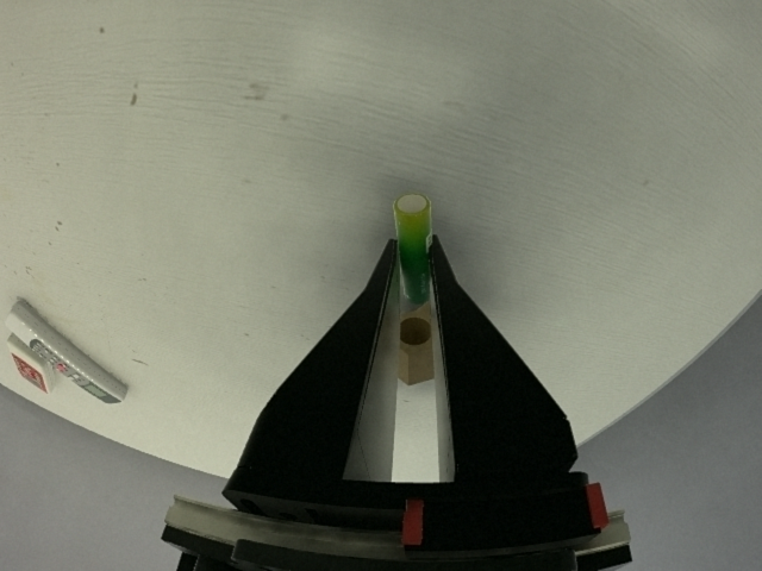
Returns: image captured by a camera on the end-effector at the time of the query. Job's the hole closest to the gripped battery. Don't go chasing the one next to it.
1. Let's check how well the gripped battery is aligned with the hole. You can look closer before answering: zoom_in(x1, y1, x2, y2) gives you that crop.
zoom_in(310, 200, 520, 410)
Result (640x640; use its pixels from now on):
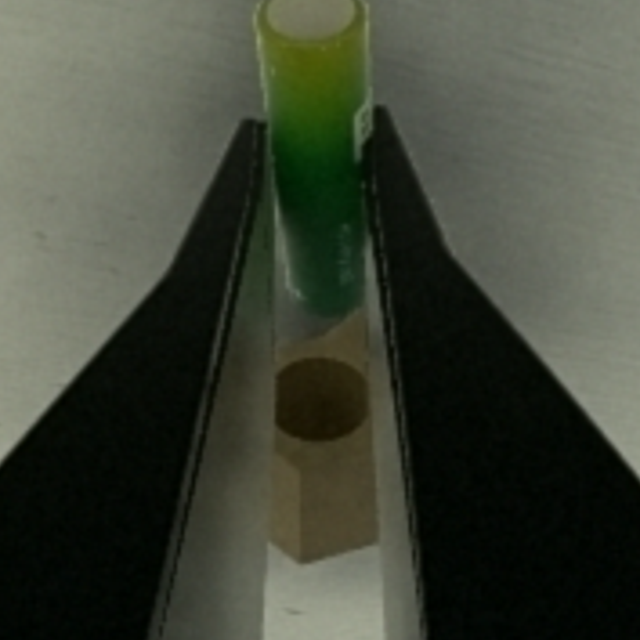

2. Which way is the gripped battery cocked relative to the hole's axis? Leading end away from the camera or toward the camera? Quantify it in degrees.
Away, 9 deg

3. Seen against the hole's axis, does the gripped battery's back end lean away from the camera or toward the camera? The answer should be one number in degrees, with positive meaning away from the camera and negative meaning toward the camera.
-9

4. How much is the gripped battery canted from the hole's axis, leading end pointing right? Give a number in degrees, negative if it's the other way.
3

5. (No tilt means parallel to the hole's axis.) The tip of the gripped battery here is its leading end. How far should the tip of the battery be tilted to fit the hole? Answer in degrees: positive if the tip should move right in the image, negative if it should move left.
-3°

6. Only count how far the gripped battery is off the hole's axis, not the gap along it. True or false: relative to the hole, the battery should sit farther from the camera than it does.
False

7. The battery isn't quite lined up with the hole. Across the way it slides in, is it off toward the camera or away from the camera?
away

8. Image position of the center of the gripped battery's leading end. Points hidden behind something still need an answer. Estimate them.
(330,289)

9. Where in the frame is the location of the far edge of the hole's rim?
(319,357)

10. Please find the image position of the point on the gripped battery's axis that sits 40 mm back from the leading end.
(313,46)

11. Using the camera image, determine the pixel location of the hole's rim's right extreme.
(372,398)

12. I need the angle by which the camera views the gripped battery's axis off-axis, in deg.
34 deg

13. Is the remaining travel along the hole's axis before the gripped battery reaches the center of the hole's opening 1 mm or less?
No

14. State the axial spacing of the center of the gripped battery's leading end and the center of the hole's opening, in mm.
19.2 mm

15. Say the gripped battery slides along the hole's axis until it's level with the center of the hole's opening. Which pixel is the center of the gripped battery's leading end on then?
(329,388)
